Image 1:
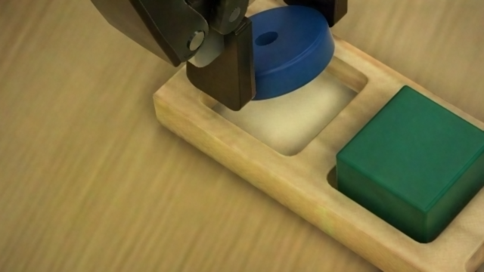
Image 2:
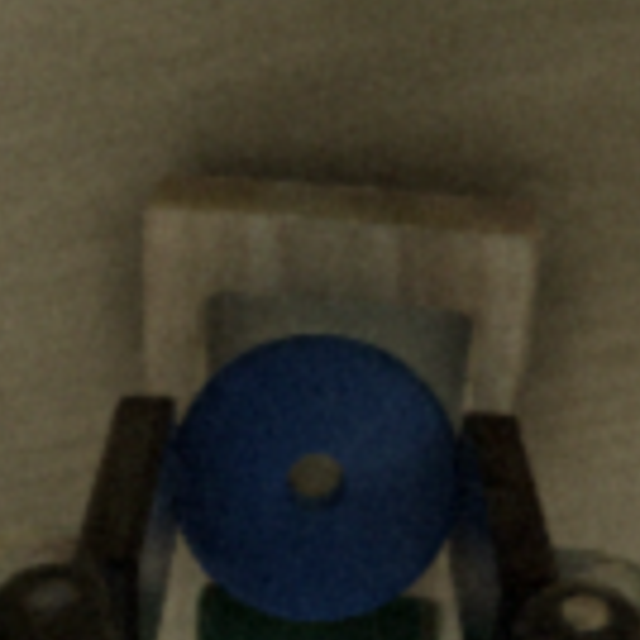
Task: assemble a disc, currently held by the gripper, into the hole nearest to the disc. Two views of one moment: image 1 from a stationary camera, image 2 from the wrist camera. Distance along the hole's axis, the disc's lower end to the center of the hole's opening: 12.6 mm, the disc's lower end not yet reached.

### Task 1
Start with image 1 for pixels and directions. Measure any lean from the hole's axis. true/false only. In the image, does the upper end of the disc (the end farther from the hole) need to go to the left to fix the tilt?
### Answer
false
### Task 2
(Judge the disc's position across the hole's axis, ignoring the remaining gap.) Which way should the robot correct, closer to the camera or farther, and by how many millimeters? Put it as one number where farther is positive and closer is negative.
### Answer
+1.0 mm
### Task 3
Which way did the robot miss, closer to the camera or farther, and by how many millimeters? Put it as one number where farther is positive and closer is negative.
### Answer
-1.0 mm
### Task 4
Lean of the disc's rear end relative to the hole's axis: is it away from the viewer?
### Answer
yes
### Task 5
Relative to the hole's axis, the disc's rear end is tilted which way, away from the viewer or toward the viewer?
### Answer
away
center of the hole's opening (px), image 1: (283, 88)
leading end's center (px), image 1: (277, 65)
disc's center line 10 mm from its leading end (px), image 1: (266, 39)
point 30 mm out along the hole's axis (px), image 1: (278, 25)
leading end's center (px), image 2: (314, 468)
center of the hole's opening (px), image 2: (331, 422)
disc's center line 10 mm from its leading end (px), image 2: (316, 482)
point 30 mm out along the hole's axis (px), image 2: (317, 548)
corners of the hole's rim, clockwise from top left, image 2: (195, 289), (484, 311), (454, 541), (195, 521)
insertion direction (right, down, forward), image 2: [0.04, -0.48, 0.88]
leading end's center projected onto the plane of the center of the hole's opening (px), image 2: (320, 420)
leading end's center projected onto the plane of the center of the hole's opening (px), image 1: (279, 91)
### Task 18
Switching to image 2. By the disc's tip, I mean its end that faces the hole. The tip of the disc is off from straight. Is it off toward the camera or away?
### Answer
away
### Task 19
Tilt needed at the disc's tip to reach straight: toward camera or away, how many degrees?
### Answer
Toward, 24°
